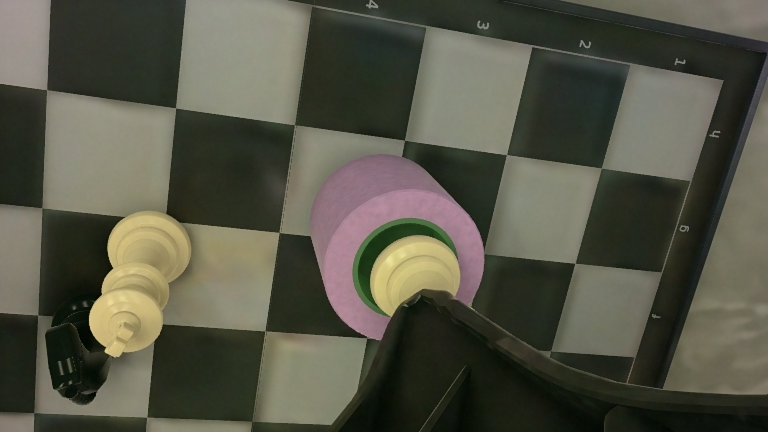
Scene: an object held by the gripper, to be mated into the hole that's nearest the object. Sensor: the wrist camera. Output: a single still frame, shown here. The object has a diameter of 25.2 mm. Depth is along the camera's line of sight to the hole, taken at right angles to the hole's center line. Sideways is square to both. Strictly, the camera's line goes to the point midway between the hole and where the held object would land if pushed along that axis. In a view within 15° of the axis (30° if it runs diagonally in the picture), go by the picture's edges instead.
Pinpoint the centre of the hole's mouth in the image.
[406, 269]
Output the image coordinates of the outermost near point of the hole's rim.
[383, 230]
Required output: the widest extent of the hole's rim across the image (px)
98
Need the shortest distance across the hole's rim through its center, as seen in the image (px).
87
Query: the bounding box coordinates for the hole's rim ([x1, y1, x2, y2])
[357, 223, 453, 313]
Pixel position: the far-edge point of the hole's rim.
[427, 306]
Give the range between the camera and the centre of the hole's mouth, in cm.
19.4 cm
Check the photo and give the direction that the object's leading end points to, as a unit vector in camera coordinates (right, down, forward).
[-0.22, -0.36, 0.91]
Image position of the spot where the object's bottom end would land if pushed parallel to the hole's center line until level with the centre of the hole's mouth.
[412, 273]
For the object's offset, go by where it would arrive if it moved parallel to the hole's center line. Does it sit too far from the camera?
Yes.
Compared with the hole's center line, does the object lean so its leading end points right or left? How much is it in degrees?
0 degrees
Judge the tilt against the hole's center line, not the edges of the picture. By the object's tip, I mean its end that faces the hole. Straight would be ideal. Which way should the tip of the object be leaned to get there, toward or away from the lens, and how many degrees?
Away from the lens, 3°
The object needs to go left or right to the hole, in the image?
Left
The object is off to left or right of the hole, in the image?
Right
